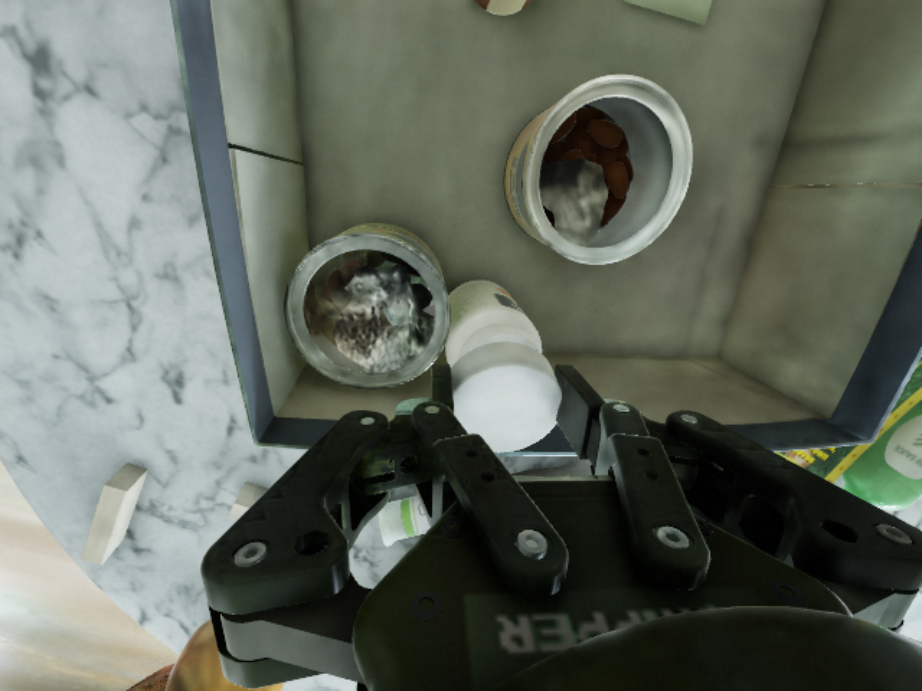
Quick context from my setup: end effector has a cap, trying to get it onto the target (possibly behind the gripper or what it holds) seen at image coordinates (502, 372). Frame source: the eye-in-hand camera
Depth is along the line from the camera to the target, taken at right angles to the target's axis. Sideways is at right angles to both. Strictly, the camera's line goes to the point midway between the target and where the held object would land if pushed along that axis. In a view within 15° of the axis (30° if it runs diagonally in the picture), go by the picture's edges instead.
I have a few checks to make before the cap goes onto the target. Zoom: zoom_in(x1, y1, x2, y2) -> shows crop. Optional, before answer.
zoom_in(360, 280, 590, 510)
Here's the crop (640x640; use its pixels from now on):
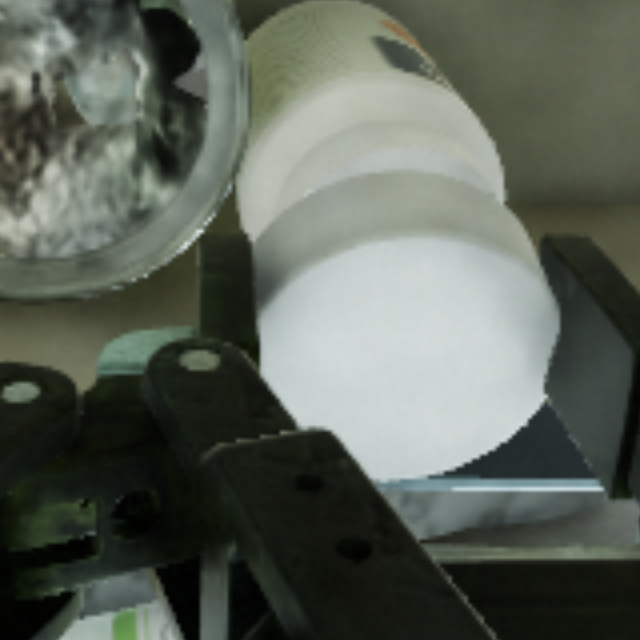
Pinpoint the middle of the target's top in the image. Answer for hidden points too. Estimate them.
(396, 256)
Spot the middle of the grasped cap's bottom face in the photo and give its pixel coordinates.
(385, 299)
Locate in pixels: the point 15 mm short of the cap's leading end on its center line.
(400, 365)
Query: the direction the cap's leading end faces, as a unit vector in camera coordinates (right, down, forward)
[-0.06, -0.54, 0.84]
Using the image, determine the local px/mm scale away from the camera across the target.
5.1
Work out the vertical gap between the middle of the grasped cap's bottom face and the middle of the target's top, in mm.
24.5 mm
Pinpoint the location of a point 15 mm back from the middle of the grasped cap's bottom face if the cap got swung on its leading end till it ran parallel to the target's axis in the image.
(405, 348)
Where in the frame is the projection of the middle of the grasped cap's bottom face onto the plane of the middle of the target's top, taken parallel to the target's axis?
(359, 233)
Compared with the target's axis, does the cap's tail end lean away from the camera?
Yes
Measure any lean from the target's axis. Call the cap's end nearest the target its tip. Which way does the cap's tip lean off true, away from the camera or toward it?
Toward
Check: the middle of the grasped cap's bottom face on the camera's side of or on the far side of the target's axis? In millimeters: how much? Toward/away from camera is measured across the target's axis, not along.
Camera's side, 6.8 mm
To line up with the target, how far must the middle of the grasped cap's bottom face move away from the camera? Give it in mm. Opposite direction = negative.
+6.8
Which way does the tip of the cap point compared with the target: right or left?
Right
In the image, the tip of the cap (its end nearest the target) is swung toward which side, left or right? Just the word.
right
